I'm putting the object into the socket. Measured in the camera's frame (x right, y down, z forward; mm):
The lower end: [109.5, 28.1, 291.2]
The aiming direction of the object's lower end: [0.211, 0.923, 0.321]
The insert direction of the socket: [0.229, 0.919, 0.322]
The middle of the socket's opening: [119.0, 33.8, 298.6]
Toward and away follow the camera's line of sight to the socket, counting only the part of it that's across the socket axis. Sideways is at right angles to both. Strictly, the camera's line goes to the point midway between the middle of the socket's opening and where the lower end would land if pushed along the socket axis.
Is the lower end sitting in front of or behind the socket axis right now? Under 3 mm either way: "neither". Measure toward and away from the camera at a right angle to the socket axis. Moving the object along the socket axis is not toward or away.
In front

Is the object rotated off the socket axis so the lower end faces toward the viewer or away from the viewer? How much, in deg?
0°

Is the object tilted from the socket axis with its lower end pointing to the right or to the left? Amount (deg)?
1° left

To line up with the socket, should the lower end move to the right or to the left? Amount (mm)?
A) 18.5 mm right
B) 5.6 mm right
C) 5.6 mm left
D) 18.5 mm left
B
